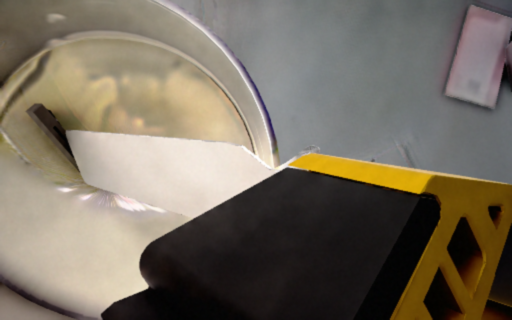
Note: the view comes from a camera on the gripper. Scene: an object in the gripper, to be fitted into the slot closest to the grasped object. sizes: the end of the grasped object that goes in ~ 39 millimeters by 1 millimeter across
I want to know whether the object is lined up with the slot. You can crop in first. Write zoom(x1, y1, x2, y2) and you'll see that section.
zoom(0, 50, 200, 250)
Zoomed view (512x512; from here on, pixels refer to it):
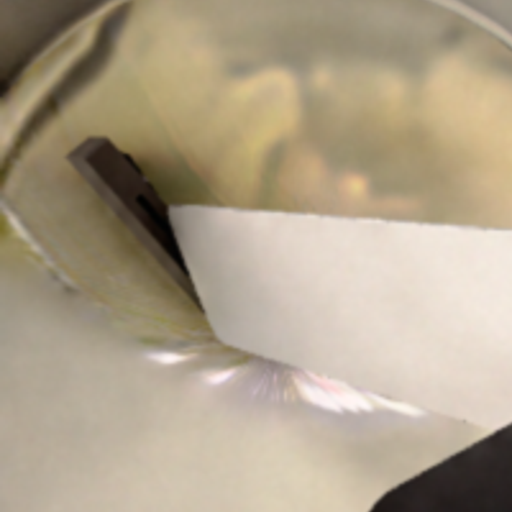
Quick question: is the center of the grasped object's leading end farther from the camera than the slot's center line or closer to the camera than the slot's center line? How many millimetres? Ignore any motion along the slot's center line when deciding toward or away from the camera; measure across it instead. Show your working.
Leading end at (191, 272), slot at (188, 253)
Gap along the axis ≈ 6.3 mm
Pushed straight in, it lands at (182, 271)
Its miss has a component of 2.0 px closer to the camera
Scale that way ≈ 3.7 px/mm
Offset = 2.0 / 3.7 = 0.5 mm
Final answer: closer, 0.5 mm
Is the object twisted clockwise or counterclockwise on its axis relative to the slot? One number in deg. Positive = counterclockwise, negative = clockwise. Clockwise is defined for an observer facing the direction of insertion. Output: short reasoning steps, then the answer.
Across its leading end, its midline runs from (168, 214) to (213, 329)
Matched to the slot, that would run from (149, 226) to (231, 318)
So it's rolled about 20° clockwise
Final answer: -20
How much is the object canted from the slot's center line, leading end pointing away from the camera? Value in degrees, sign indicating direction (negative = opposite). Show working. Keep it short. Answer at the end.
If it were straight, the object would be seen about 20° from end-on
It's seen about 17° from end-on
Its rear end leans 20 - 17 = 3° closer to the camera, so its leading end points farther from the camera
Final answer: 3
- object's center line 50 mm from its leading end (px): (253, 286)
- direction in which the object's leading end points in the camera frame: [-0.55, -0.07, 0.83]
